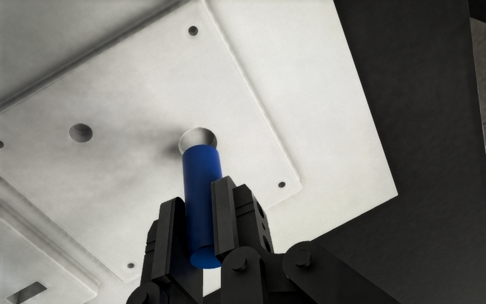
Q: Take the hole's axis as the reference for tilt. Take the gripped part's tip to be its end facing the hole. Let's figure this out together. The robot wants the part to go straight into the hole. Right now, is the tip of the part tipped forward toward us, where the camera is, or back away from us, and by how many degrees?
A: Forward toward us, 12.0 degrees.
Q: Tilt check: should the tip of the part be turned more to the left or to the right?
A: left
